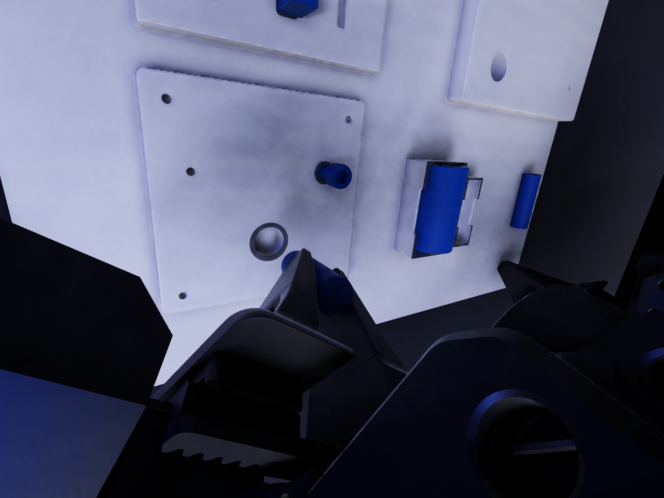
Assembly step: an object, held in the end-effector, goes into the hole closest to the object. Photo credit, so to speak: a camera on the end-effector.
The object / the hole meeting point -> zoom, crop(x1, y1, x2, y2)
crop(180, 180, 350, 350)
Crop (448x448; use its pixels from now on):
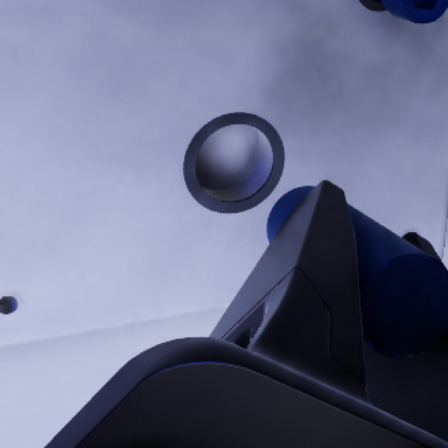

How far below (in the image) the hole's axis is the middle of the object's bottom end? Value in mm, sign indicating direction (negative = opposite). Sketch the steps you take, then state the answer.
Leading end at [305, 225], hole at [235, 163]
Gap along the axis ≈ 18.8 mm
Pushed straight in, it lands at [269, 194]
Its miss has a component of 36.4 px toward the bottom of the picture
Scale that way ≈ 4.41 px/mm
Offset = 36.4 / 4.41 = 8.3 mm
Answer: 8.3

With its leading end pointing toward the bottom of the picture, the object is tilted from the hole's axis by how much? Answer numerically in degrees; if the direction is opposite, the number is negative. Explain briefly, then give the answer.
Leading end at [305, 225]
30 mm back along its center line: [361, 269]
If it were straight, that would be at [379, 288]
The difference has a component of 22.0 px toward the top of the picture
At about 5.29 px/mm, that's 22.0 / 5.29 = 4.2 mm
Its tail end leans asin(4.2 / 30) = 8° that way, so its leading end points toward the bottom of the picture
Answer: 8

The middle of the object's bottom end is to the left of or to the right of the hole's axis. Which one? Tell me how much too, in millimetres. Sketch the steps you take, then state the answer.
Leading end at [305, 225], hole at [235, 163]
Gap along the axis ≈ 18.8 mm
Pushed straight in, it lands at [269, 194]
Its miss has a component of 31.7 px to the right
Scale that way ≈ 4.54 px/mm
Offset = 31.7 / 4.54 = 7.0 mm
Answer: right, 7.0 mm

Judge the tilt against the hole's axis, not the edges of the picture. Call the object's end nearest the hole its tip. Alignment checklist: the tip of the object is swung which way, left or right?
right
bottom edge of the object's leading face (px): [309, 263]
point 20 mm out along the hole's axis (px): [272, 195]
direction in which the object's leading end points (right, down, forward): [-0.41, -0.20, 0.89]
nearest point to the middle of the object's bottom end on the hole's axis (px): [270, 193]
